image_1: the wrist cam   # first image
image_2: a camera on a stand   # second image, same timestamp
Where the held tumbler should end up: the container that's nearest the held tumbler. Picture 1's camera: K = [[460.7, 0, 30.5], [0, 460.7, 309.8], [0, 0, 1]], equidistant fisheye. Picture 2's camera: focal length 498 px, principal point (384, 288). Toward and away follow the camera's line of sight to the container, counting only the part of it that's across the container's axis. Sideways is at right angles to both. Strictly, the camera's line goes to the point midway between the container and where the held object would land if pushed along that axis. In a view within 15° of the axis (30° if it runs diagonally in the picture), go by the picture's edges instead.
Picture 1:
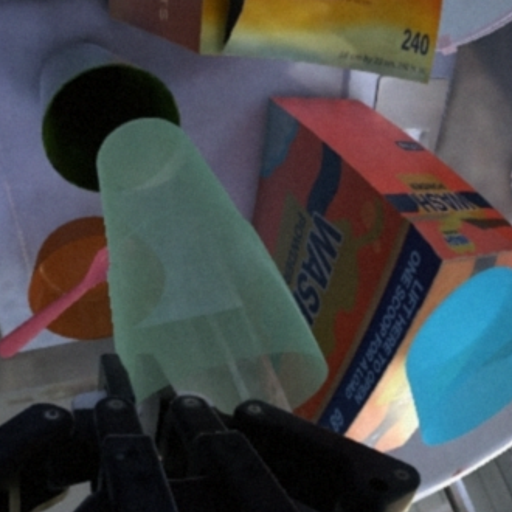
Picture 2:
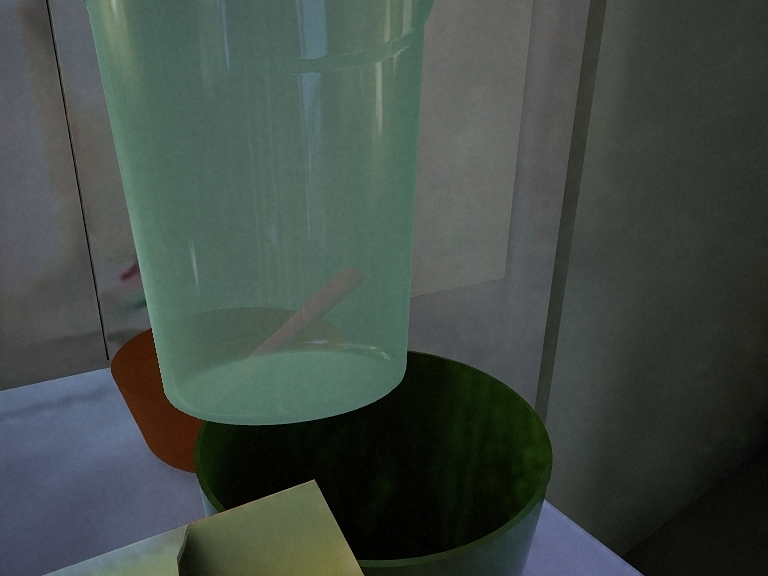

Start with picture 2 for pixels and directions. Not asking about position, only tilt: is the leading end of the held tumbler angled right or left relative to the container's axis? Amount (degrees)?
Right, 2°

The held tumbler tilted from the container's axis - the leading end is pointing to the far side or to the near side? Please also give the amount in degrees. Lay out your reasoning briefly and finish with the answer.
If it were straight, the held tumbler would be seen about 61° from end-on
It's seen about 71° from end-on
Its rear end leans 71 - 61 = 10° to the far side, so its leading end points to the near side
Final answer: Near side, 10°

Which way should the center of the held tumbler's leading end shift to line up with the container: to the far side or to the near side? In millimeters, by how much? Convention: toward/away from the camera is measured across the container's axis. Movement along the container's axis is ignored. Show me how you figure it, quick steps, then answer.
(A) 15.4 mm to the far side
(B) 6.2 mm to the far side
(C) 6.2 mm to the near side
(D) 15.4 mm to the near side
Picture 2: leading end at (290, 380), container at (374, 422)
Picture 1: leading end at (143, 157), container at (113, 131)
Let g be the gap along the axis, d the offset away from picture 2's camera, and s the offset to the right in picture 2
s ≈ -19.0 mm
In picture 2 it looks 9.2 mm out along the axis: 0.83 g + 0.55 d + 0.05 s = 9.2
In picture 1 it looks 7.6 mm across the axis (right is positive): -0.76 d - 0.65 s = 7.6
Solving: g = 8.1 mm, d = 6.2 mm
Final answer: C
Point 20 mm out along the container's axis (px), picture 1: (122, 146)
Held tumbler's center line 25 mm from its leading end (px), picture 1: (155, 185)
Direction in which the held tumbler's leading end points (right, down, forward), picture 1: [-0.06, -0.81, 0.58]
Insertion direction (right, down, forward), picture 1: [-0.07, -0.70, 0.71]
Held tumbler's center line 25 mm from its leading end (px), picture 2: (283, 272)
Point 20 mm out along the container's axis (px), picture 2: (376, 342)
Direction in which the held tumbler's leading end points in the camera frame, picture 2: [0.03, 0.99, 0.15]
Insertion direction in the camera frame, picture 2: [-0.02, 0.95, 0.32]
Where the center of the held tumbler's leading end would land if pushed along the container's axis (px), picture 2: (292, 410)
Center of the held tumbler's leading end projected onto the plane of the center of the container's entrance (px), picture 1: (139, 150)

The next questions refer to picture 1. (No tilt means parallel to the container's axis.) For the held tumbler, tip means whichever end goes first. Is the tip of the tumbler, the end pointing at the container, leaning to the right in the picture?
Yes
